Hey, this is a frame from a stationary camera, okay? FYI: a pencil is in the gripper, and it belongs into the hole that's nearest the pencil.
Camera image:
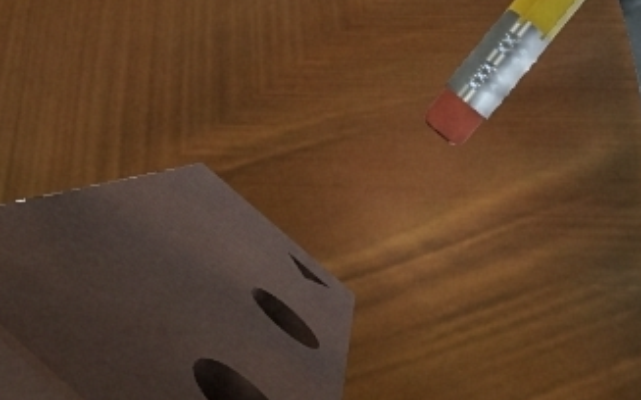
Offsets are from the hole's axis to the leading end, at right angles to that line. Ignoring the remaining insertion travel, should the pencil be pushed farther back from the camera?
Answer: Yes.
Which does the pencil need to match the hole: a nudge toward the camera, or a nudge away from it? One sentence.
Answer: It needs a nudge away from the camera.
